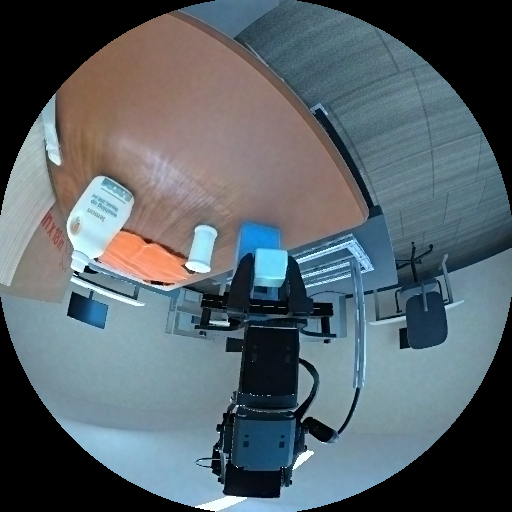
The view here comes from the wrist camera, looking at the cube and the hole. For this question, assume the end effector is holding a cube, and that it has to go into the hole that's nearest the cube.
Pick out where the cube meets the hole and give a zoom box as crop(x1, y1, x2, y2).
crop(220, 220, 320, 320)
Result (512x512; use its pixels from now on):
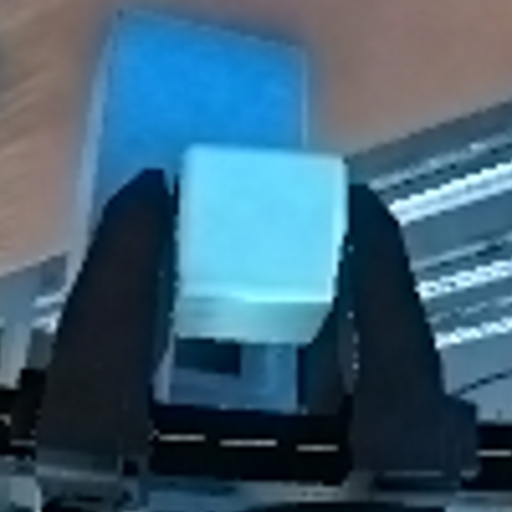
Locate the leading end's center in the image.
(249, 273)
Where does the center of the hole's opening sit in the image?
(195, 295)
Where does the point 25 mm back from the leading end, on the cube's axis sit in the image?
(263, 218)
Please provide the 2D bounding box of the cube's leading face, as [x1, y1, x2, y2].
[171, 201, 321, 347]
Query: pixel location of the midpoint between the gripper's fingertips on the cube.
(256, 211)
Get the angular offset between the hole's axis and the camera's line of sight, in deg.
23°
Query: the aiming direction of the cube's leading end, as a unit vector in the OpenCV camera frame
[-0.02, 0.41, 0.91]
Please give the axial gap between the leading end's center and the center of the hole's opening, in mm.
17 mm
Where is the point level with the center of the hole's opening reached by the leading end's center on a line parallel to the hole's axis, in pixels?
(220, 300)
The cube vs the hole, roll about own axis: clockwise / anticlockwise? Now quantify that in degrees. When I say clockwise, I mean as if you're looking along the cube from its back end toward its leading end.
Anticlockwise, 1°
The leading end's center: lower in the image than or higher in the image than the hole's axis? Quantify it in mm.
Lower, 1 mm
